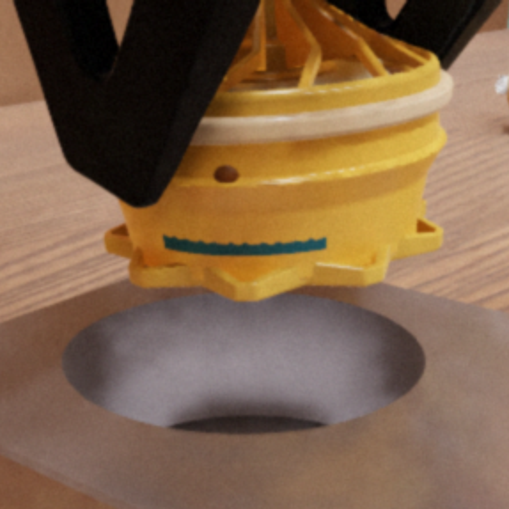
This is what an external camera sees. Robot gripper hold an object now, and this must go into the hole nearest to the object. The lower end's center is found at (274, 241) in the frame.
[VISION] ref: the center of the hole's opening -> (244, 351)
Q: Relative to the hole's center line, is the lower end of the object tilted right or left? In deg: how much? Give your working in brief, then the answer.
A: Lower end at (274, 241)
30 mm back along its center line: (259, 22)
If it were straight, that would be at (274, 21)
The difference has a component of 14.9 px left
At about 7.36 px/mm, that's 14.9 / 7.36 = 2.0 mm
Its back end leans asin(2.0 / 30) = 4° that way, so its lower end points right
Answer: Right, 4 deg

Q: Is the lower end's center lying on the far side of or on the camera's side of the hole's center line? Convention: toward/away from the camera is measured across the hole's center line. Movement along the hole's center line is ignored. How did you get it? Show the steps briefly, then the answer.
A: Lower end at (274, 241), hole at (244, 351)
Gap along the axis ≈ 12.3 mm
Pushed straight in, it lands at (274, 319)
Its miss has a component of 32.1 px away from the camera
Scale that way ≈ 2.41 px/mm
Offset = 32.1 / 2.41 = 13.3 mm
Answer: Far side

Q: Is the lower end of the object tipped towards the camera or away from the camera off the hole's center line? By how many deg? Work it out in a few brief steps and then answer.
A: If it were straight, the object would be seen about 74° from end-on
It's seen about 73° from end-on
Its back end leans 74 - 73 = 1° towards the camera, so its lower end points away from the camera
Answer: Away, 1 deg

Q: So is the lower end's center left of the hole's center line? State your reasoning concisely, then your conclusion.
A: Lower end at (274, 241), hole at (244, 351)
Gap along the axis ≈ 12.3 mm
Pushed straight in, it lands at (274, 319)
Its miss has a component of 30.1 px right
Scale that way ≈ 6.53 px/mm
Offset = 30.1 / 6.53 = 4.6 mm
Answer: No
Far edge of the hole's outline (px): (245, 291)
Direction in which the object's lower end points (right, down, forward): [0.06, 0.84, 0.54]
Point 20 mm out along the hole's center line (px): (241, 213)
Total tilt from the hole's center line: 4 deg
